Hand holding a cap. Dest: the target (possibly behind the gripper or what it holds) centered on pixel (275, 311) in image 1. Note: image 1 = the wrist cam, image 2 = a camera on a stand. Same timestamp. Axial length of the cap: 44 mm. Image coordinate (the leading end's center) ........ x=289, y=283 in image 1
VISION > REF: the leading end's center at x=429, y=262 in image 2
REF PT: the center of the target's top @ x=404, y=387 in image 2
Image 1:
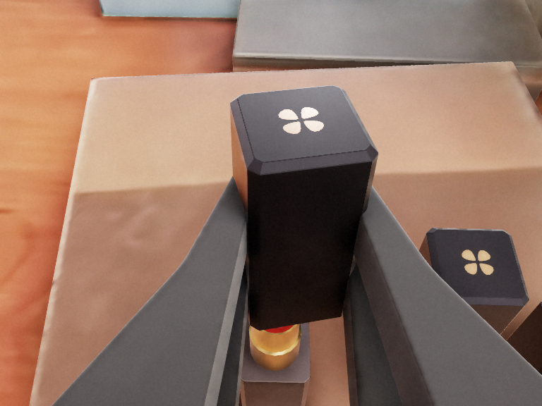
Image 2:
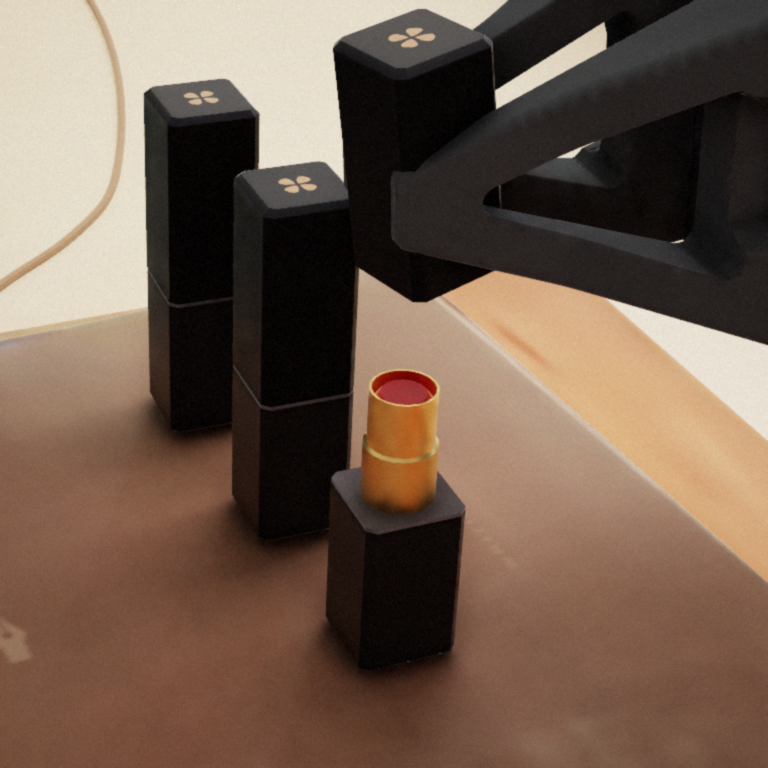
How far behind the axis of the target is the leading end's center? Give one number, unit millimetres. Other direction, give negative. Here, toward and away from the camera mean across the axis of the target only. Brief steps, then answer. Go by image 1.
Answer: Image 1: leading end at x=289, y=283, target at x=275, y=311
Image 2: leading end at x=429, y=262, target at x=404, y=387
Let g be the gap along the axis, d the offset away from image 1's camera, and s the offset to the right in image 1
s ≈ 2.9 mm
In image 1 it looks 6.0 mm out along the axis: 0.43 g + 0.9 d - 0.02 s = 6.0
In image 2 it looks 22.7 mm out along the axis: 0.85 g - 0.21 d + 0.48 s = 22.7
Solving: g = 23.9 mm, d = -4.7 mm
=> -4.7
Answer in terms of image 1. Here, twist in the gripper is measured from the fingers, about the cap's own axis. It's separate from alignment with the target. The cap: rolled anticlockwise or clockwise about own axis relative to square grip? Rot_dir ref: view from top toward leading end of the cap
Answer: Anticlockwise
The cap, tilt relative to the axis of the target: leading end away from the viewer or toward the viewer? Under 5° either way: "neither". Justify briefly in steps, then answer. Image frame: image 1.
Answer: If it were straight, the cap would be seen about 29° from end-on
It's seen about 37° from end-on
Its top leans 37 - 29 = 8° away from the viewer, so its leading end points toward the viewer
=> Toward
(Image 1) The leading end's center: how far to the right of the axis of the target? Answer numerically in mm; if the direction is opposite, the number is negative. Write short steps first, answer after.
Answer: Leading end at x=289, y=283, target at x=275, y=311
Gap along the axis ≈ 23.9 mm
Pushed straight on, it lands at x=286, y=328
Its miss has a component of 11.3 px to the right
Scale that way ≈ 3.89 px/mm
Offset = 11.3 / 3.89 = 2.9 mm
=> 2.9
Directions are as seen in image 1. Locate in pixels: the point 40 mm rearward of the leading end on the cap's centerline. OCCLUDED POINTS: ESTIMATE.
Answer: x=299, y=139
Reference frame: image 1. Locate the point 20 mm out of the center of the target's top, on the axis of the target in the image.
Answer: x=276, y=272
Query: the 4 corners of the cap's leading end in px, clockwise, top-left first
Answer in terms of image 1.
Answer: x=235, y=254, x=322, y=241, x=348, y=315, x=251, y=332
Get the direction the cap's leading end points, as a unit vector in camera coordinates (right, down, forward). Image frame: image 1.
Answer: [-0.02, 0.71, 0.71]
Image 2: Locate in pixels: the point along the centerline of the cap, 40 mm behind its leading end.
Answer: x=413, y=58
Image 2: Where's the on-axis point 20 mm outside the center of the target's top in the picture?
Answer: x=410, y=292
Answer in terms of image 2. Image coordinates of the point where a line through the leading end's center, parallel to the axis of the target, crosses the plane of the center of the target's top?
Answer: x=421, y=375
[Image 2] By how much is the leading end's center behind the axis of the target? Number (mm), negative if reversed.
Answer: 4.6
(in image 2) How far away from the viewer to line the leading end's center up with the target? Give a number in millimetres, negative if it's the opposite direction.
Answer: -4.6
